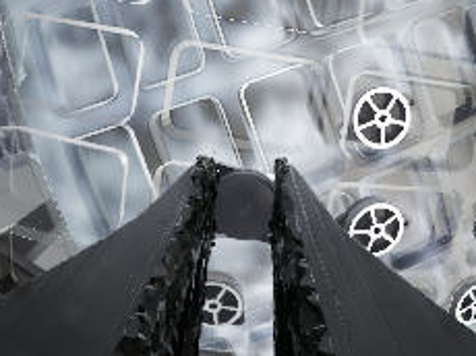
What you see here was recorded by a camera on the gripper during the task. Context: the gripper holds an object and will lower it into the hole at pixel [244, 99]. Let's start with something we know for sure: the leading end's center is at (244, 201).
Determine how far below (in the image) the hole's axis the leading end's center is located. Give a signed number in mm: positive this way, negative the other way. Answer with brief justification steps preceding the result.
Leading end at (244, 201), hole at (244, 99)
Gap along the axis ≈ 1.4 mm
Pushed straight in, it lands at (243, 200)
Its miss has a component of 101.0 px toward the bottom of the picture
Scale that way ≈ 3.7 px/mm
Offset = 101.0 / 3.7 = 27.3 mm
Answer: 27.3

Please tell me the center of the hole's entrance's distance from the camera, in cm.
10.5 cm

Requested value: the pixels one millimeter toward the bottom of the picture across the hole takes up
3.8
